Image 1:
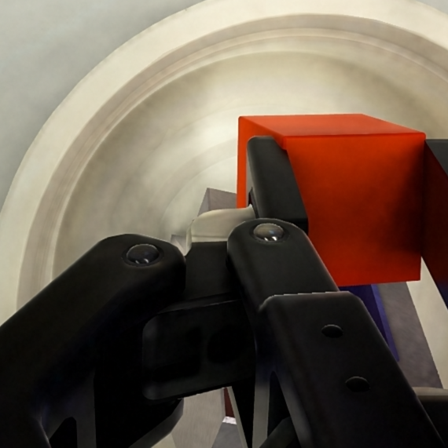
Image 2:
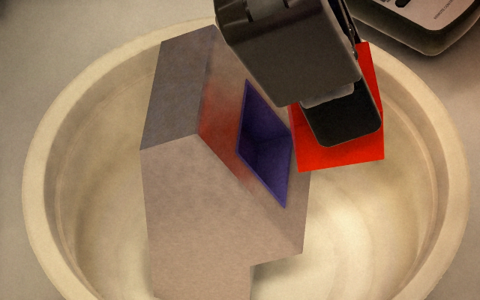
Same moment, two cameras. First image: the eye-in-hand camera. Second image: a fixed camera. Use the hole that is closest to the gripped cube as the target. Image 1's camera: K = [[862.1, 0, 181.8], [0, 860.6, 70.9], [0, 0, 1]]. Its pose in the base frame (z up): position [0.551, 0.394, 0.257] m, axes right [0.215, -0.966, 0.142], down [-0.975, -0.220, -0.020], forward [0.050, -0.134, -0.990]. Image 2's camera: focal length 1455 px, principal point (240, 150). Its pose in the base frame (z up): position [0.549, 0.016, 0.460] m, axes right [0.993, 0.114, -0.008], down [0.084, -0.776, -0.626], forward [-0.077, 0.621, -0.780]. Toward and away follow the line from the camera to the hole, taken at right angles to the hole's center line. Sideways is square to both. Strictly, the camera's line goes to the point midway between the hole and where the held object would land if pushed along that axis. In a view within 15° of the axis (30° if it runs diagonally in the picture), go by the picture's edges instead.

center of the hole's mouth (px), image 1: (312, 291)
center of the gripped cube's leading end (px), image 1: (322, 264)
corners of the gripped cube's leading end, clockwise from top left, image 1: (234, 249), (357, 242), (422, 281), (279, 291)
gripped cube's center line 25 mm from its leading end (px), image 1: (324, 145)
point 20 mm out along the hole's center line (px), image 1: (343, 221)
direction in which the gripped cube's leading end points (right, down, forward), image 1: [0.00, 1.00, 0.06]
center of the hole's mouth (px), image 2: (265, 143)
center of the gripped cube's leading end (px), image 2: (290, 114)
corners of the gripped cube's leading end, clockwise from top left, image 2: (281, 53), (293, 125), (298, 173), (286, 104)
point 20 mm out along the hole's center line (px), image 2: (316, 129)
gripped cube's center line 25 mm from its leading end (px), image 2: (363, 103)
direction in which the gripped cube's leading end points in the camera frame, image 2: [-0.99, 0.14, 0.00]
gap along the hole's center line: 13.2 mm
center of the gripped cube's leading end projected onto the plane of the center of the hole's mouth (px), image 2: (256, 124)
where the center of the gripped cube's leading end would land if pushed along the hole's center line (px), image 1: (302, 310)

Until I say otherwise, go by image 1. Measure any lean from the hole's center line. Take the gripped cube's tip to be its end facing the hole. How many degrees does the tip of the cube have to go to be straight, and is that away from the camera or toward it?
18°, away from the camera

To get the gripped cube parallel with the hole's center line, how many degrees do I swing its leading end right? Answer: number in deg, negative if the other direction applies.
-22

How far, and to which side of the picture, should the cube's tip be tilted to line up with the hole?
22° to the left

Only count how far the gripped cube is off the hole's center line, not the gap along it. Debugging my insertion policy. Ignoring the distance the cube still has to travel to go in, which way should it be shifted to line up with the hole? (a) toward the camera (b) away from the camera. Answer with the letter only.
b

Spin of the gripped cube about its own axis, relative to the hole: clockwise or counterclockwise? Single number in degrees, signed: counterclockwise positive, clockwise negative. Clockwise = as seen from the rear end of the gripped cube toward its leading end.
9

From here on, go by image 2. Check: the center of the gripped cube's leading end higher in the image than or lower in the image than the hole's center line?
higher
